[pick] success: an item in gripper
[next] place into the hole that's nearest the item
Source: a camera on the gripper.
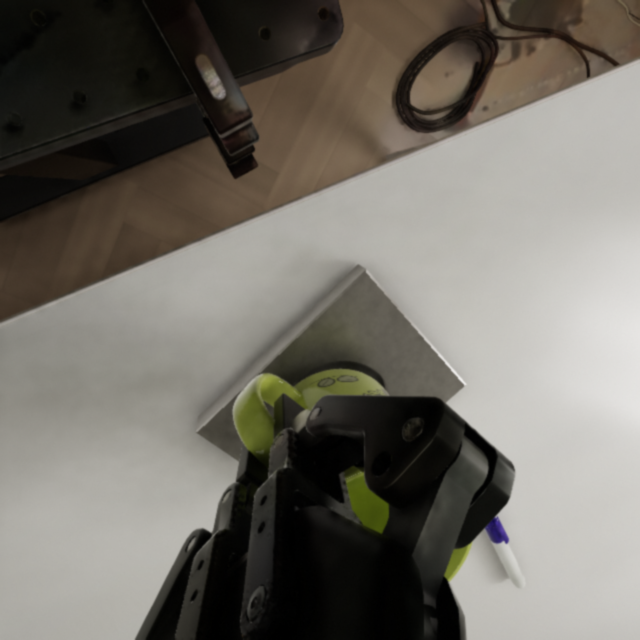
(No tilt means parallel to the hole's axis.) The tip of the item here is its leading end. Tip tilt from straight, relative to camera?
3° away from the camera.

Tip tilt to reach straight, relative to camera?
3° toward the camera.

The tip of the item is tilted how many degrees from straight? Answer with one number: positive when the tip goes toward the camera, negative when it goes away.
-3°

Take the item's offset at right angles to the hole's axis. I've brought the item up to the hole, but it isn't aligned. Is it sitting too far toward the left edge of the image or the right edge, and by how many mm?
The left edge, 4.9 mm

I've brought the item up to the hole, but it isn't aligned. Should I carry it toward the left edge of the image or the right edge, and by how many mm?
The right edge, 4.9 mm

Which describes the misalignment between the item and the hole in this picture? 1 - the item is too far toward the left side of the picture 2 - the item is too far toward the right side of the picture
1

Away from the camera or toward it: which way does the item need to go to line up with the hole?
away
